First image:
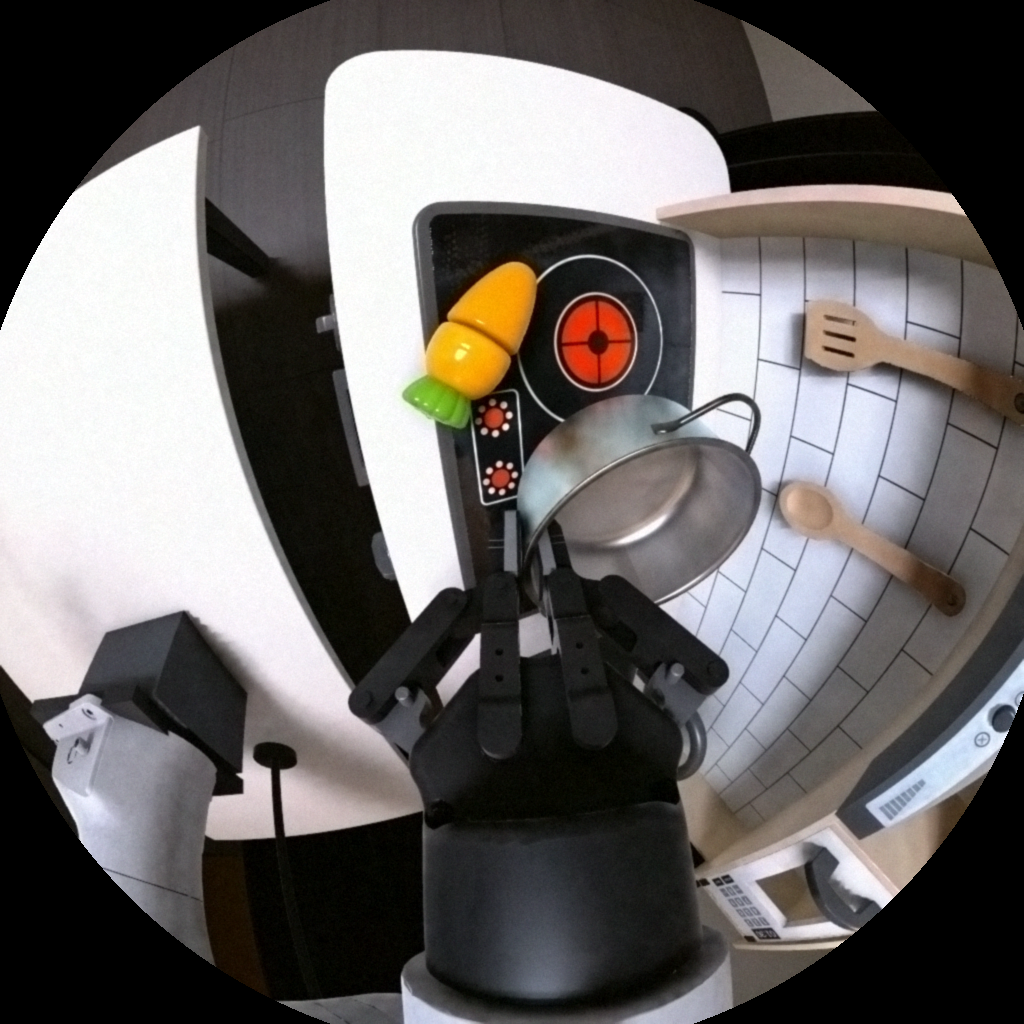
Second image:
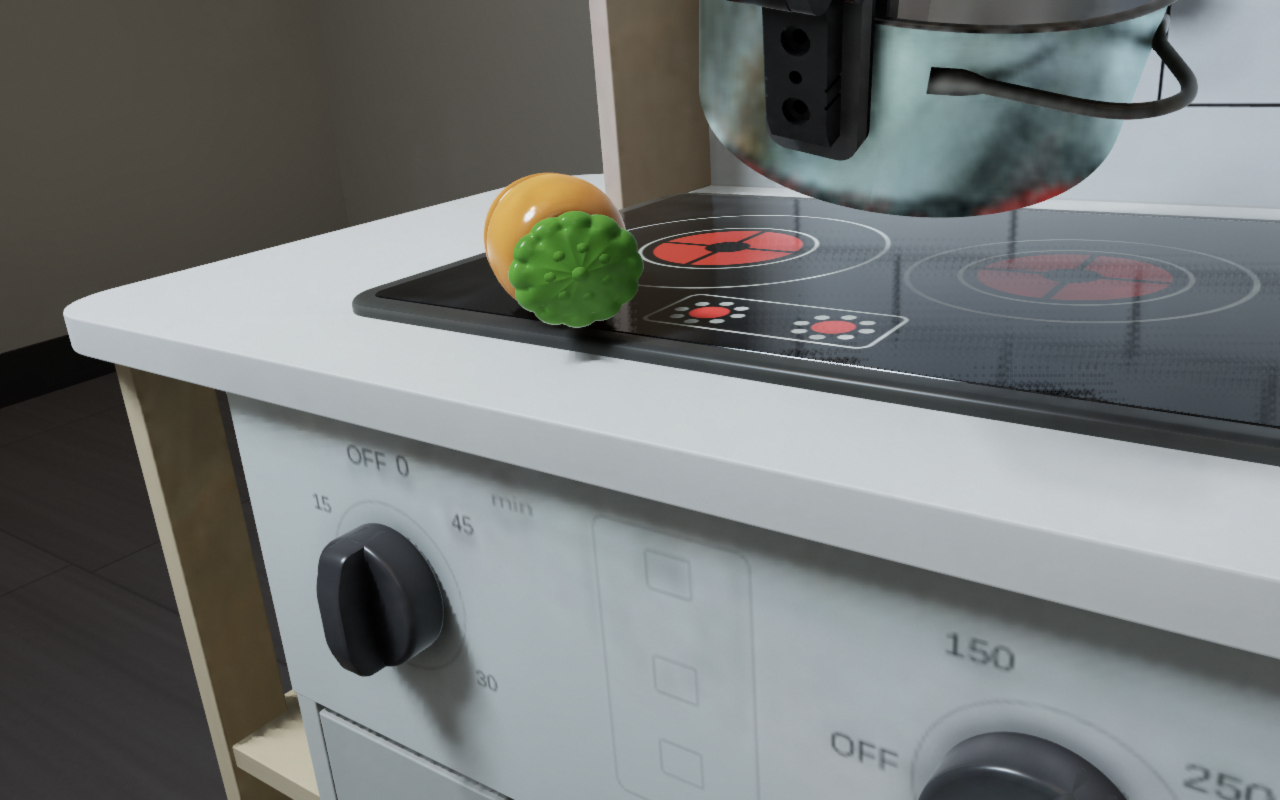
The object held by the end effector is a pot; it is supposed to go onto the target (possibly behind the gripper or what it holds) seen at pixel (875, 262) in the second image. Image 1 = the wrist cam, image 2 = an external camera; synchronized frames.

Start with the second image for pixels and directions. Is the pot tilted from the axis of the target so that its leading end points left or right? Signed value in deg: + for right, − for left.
-8
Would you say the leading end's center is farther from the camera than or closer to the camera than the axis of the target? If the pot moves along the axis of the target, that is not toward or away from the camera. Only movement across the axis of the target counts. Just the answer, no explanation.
closer
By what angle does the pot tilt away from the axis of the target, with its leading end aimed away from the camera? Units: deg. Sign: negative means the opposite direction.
+19
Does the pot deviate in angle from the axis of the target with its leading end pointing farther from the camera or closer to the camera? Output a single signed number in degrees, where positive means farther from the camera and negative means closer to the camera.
+19
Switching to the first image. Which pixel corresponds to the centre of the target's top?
(593, 430)
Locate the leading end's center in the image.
(613, 478)
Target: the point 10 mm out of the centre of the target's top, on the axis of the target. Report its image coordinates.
(602, 435)
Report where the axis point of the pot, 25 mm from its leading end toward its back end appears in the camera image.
(631, 510)
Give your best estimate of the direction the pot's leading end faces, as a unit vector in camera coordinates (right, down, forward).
[-0.17, -0.69, 0.70]
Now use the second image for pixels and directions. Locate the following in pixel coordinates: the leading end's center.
(897, 128)
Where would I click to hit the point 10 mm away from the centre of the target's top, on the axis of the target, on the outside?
(876, 230)
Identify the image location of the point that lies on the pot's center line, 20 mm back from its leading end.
(910, 57)
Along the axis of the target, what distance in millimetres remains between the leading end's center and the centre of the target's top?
42.4 mm
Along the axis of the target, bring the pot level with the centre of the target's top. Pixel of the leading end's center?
(895, 278)
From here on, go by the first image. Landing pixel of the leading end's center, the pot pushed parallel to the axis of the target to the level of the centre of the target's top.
(572, 454)
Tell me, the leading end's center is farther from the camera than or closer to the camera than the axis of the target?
closer
